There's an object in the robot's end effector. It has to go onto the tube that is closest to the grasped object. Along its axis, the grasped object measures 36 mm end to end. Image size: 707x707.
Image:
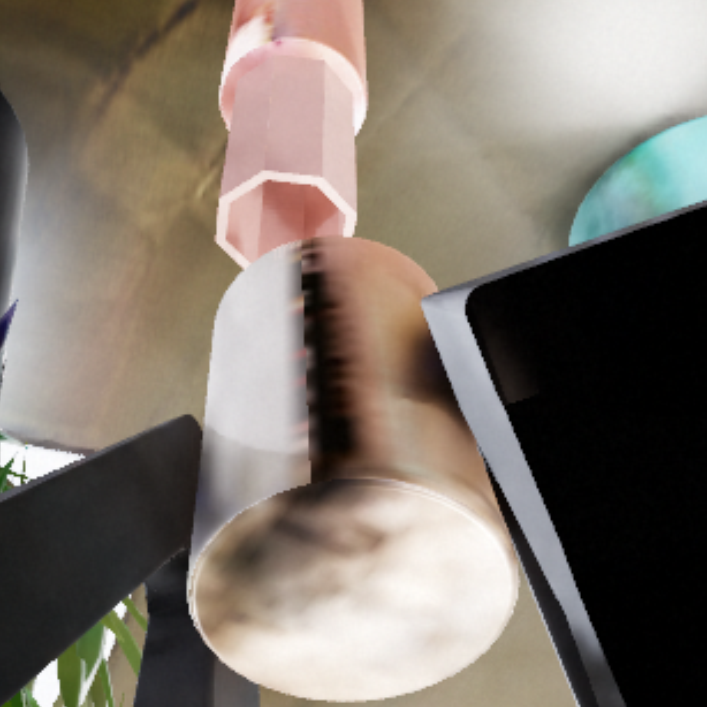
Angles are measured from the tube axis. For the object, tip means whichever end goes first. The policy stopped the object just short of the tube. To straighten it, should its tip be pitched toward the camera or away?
Its tip should be pitched toward the camera.
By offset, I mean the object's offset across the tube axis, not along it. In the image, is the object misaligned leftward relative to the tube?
No
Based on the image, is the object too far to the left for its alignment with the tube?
No
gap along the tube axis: 29.9 mm
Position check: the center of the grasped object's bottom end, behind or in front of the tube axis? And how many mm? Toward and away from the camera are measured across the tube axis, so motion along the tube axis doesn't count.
in front, 9.8 mm
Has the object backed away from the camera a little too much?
No
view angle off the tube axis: 40°
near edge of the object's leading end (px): (335, 232)
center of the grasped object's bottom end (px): (331, 334)
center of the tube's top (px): (285, 228)
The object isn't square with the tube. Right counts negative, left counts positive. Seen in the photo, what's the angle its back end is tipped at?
-2°
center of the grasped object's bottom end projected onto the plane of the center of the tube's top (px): (331, 174)
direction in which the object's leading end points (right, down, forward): [-0.02, -0.50, 0.87]
